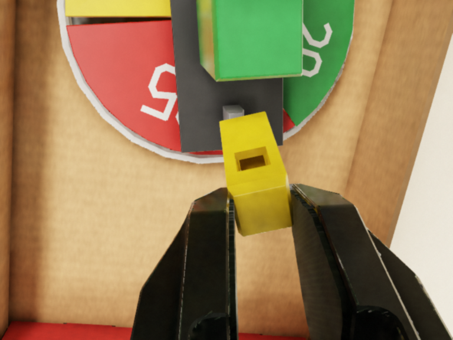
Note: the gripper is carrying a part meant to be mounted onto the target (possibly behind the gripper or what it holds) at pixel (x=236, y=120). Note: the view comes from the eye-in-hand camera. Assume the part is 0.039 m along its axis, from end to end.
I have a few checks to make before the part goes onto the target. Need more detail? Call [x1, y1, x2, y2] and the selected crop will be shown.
[200, 80, 320, 200]
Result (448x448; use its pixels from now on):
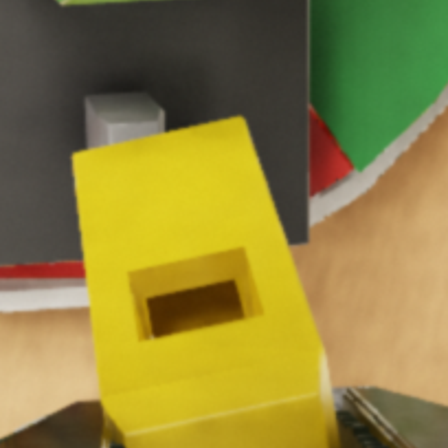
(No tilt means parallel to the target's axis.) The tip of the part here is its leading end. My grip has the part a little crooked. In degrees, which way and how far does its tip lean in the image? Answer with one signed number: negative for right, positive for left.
-3°
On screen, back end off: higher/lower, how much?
Lower, 13°
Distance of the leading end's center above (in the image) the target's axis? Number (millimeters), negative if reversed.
-0.5
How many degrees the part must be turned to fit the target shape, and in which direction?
11° clockwise
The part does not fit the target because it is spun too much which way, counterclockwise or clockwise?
counterclockwise
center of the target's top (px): [134, 148]
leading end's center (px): [173, 210]
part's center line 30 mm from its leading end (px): [219, 414]
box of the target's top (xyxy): [103, 116, 165, 180]
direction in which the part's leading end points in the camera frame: [-0.06, -0.51, 0.86]
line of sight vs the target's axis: 14 deg
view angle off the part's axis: 27 deg
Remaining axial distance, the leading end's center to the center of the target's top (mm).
Hard to tell from nearly end-on: roughly 19 to 36 mm. A look from the side would settle it.
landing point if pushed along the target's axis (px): [132, 153]
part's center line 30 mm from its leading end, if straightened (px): [250, 317]
